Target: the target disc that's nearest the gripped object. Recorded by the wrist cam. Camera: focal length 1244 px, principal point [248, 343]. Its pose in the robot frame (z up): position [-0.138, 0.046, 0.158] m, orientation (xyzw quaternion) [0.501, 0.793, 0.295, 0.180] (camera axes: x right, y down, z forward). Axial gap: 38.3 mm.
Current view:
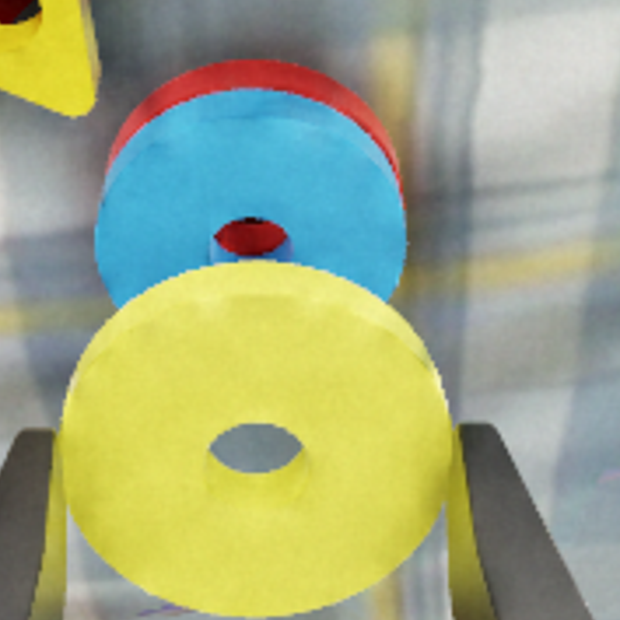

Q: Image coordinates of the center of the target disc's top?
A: [251, 253]

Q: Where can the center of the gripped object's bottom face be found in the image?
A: [255, 429]

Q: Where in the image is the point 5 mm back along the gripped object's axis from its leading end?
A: [256, 454]

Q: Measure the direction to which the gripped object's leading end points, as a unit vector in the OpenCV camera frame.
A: [-0.01, -0.50, 0.87]

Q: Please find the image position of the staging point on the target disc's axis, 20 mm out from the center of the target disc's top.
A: [252, 345]

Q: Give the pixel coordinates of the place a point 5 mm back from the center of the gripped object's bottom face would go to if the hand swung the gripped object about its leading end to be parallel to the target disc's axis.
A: [255, 460]

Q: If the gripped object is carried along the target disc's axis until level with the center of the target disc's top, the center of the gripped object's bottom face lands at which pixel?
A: [251, 236]

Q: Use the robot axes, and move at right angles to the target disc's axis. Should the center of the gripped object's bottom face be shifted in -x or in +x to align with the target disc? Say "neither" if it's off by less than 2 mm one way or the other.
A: +x

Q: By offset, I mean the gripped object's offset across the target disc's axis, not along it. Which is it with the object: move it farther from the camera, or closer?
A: Move it farther from the camera, 2.9 mm.

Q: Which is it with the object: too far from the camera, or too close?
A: Too close to the camera, 2.9 mm.

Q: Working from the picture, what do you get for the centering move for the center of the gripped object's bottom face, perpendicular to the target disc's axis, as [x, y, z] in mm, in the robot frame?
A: [2.6, 1.2, 0.0]

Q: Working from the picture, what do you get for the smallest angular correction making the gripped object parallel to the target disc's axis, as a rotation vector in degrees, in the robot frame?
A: [-4, 10, 0]

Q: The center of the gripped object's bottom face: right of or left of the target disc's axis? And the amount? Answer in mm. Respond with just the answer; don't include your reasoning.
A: 0.1 mm right

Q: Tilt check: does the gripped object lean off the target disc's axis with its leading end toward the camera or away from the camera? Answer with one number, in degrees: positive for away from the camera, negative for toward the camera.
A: 10.8

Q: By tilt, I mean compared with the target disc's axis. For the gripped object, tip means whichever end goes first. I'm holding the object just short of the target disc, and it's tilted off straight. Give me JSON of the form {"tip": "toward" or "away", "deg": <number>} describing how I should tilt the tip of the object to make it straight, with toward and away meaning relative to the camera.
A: {"tip": "toward", "deg": 10.8}

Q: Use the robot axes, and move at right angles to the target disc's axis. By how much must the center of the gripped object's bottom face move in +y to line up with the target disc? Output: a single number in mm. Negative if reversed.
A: 1.2
